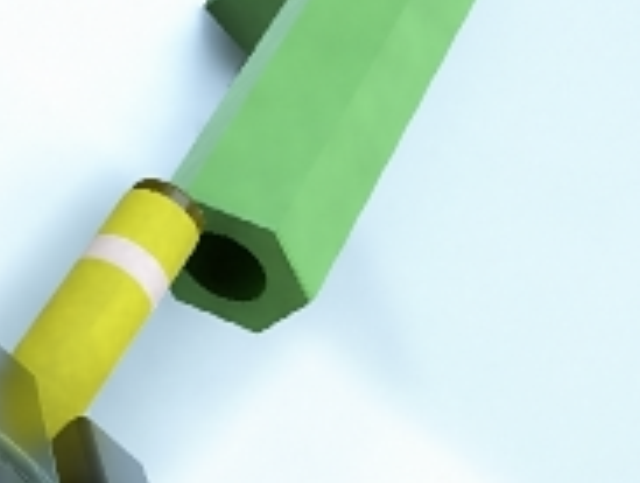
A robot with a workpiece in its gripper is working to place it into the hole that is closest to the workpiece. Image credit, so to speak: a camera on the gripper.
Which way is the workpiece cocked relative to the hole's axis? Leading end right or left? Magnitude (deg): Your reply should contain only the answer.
Right, 2 degrees

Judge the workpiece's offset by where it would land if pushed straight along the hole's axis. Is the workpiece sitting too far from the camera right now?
No

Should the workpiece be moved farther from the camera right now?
Yes

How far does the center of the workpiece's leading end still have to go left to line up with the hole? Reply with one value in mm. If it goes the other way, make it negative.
-7.0

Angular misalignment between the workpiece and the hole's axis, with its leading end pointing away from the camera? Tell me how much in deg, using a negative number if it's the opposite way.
-5
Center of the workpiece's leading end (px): (169, 205)
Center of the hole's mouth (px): (222, 266)
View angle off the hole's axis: 53 degrees
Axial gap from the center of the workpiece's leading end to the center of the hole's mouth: 2.4 mm
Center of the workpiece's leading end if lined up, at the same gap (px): (212, 284)
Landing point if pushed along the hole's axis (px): (180, 188)
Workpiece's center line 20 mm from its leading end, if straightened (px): (67, 365)
